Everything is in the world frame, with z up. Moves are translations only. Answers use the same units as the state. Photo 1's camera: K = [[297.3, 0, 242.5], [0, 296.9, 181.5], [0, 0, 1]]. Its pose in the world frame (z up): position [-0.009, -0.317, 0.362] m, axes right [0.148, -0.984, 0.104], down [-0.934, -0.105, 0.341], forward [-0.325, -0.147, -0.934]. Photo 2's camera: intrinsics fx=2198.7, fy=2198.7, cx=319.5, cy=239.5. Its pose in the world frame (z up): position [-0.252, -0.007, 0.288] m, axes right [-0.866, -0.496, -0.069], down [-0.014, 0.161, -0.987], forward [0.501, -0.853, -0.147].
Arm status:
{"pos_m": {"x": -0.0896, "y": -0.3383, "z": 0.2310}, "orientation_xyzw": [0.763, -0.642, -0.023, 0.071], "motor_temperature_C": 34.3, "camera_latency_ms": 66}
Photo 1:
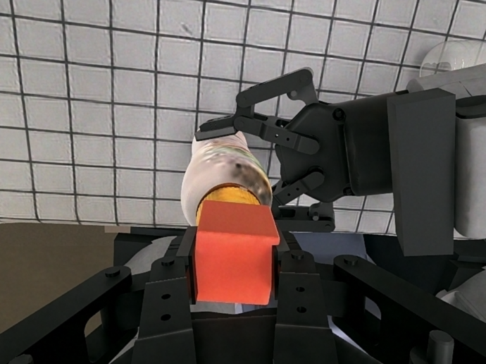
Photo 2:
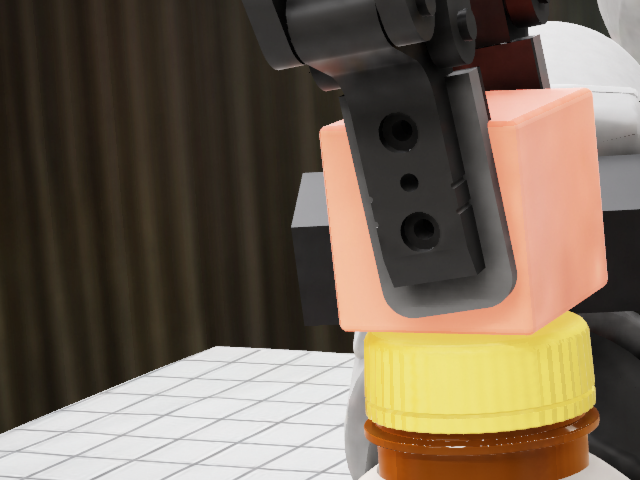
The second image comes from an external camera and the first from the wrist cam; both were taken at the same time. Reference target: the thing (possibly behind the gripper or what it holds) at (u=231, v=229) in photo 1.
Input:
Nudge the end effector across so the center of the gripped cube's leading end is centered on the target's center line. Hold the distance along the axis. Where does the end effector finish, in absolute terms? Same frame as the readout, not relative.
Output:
{"x": -0.0896, "y": -0.3375, "z": 0.2310}
